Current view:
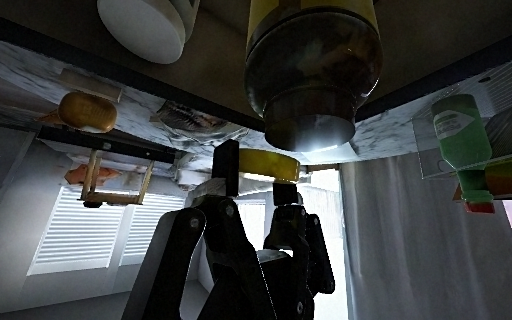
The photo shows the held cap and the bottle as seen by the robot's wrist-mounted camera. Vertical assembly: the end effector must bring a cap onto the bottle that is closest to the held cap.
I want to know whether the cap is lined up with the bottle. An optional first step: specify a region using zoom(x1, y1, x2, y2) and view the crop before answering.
zoom(160, 30, 410, 280)
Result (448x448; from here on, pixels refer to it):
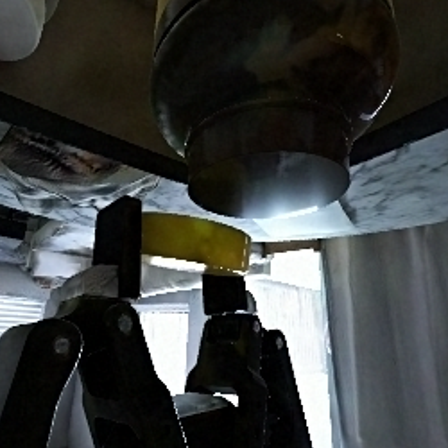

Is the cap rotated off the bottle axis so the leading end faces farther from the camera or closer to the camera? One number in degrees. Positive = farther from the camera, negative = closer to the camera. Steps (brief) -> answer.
If it were straight, the cap would be seen about 73° from end-on
It's seen about 79° from end-on
Its tail end leans 79 - 73 = 6° farther from the camera, so its leading end points closer to the camera
Final answer: -6

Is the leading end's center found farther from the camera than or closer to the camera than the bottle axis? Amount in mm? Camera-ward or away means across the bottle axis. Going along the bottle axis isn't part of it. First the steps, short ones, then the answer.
Leading end at (184, 231), bottle at (263, 194)
Gap along the axis ≈ 4.3 mm
Pushed straight on, it lands at (184, 221)
Its miss has a component of 27.8 px farther from the camera
Scale that way ≈ 0.97 px/mm
Offset = 27.8 / 0.97 = 28.7 mm
Final answer: farther, 28.7 mm

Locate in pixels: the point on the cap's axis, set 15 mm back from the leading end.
(178, 265)

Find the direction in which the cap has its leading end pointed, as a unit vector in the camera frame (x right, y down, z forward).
[0.17, -0.97, 0.19]

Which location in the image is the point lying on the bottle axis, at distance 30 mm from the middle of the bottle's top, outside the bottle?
(265, 285)

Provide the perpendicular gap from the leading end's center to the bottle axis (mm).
40.6 mm
